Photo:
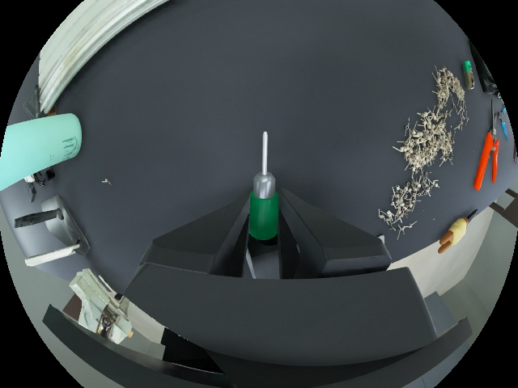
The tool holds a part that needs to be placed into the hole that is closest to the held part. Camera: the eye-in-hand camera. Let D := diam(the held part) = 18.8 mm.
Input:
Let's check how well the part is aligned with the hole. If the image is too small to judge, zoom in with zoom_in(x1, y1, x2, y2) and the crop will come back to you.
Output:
zoom_in(170, 100, 350, 280)
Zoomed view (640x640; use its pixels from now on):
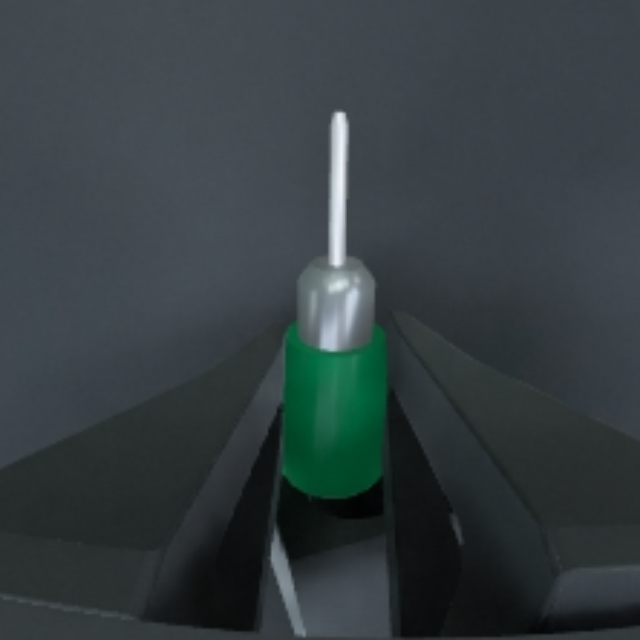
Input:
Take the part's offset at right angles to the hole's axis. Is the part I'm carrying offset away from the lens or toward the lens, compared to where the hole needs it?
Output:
It's offset away from the lens.
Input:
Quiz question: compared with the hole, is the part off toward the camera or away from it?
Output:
Away from it
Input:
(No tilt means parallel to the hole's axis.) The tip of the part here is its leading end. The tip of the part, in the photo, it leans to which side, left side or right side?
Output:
left
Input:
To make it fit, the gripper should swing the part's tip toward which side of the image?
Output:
Right
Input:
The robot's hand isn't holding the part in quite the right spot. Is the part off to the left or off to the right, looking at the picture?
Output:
It's off to the left.
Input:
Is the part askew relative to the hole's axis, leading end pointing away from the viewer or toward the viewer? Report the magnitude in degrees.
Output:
3° away
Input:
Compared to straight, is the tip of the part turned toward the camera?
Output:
No
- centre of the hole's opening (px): (361, 484)
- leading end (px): (332, 468)
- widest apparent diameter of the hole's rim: 111 px
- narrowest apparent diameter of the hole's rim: 64 px
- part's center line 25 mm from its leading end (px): (335, 345)
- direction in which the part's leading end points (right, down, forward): [-0.01, 0.90, 0.43]
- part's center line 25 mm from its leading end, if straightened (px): (312, 342)
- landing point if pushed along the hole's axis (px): (333, 474)
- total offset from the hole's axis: 6.4 mm
